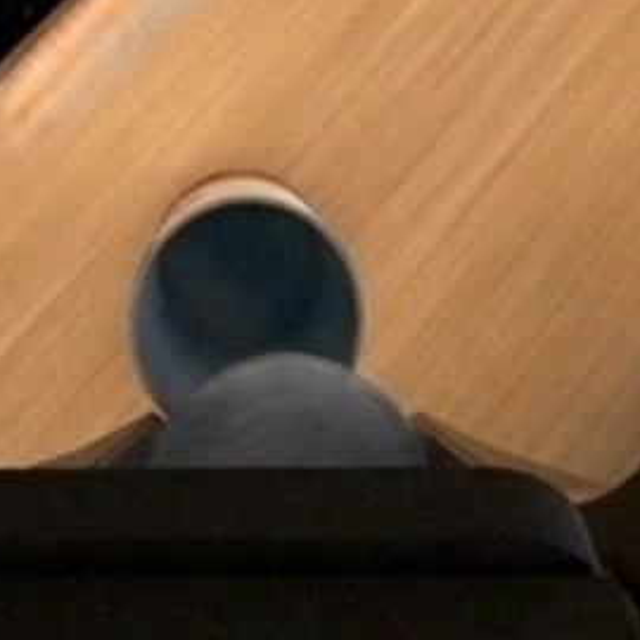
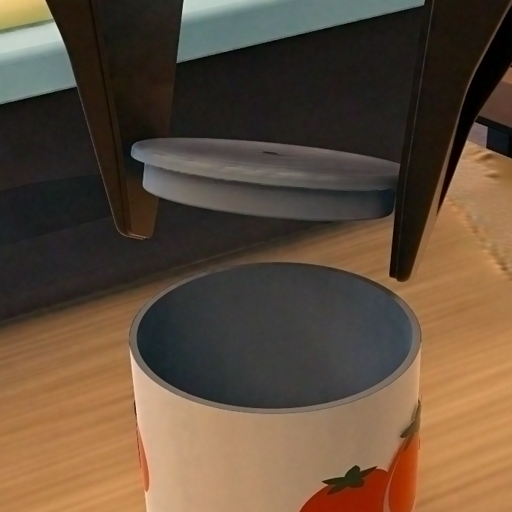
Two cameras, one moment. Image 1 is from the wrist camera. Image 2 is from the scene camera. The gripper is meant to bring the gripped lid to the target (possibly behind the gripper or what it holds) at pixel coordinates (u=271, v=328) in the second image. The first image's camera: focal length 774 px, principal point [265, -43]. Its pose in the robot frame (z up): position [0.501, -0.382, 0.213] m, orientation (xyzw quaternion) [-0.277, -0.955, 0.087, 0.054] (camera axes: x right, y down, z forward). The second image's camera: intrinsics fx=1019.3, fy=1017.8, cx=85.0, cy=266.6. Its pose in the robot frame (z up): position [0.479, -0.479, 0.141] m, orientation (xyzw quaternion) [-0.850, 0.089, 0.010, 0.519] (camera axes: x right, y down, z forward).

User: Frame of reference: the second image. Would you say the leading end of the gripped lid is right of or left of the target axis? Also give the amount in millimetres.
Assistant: 0.3 mm left
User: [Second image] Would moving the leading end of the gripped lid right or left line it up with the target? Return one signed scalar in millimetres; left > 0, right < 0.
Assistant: -0.3
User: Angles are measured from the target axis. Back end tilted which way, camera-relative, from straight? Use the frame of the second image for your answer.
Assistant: Away from the camera.
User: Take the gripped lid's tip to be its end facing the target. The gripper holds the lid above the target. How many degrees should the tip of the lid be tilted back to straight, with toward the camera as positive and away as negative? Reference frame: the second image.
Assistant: -16°
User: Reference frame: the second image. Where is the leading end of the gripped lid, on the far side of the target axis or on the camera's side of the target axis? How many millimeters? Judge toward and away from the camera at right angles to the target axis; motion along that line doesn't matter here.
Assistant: 21.2 mm to the far side
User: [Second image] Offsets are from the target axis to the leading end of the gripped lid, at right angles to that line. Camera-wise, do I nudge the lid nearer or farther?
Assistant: nearer
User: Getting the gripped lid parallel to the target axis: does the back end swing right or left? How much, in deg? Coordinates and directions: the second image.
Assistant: 8° left
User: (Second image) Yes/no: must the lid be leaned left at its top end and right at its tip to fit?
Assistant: yes
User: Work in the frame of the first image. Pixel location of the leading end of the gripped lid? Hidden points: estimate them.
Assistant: [286, 467]
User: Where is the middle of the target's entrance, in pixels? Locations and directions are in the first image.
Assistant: [247, 318]
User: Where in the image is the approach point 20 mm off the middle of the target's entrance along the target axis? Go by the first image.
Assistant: [250, 350]
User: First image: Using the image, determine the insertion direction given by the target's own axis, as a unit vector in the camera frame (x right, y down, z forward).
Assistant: [-0.06, 0.20, 0.98]
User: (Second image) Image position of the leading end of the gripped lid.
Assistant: [265, 197]
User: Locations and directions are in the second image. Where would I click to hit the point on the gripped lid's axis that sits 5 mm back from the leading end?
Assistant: [268, 168]
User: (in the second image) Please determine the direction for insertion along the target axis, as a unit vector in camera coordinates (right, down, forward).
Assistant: [0.11, 0.88, 0.46]
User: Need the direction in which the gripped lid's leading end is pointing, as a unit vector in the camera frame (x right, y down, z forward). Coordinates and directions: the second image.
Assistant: [-0.08, 0.97, 0.23]
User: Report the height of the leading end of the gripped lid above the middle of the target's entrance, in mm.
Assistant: 12.7
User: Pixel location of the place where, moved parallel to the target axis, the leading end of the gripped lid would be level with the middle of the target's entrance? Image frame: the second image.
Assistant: [267, 264]
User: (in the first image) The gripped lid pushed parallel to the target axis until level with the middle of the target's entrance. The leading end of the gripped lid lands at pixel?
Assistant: [280, 436]
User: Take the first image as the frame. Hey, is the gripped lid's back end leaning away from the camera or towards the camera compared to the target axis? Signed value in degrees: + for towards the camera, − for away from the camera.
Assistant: -17
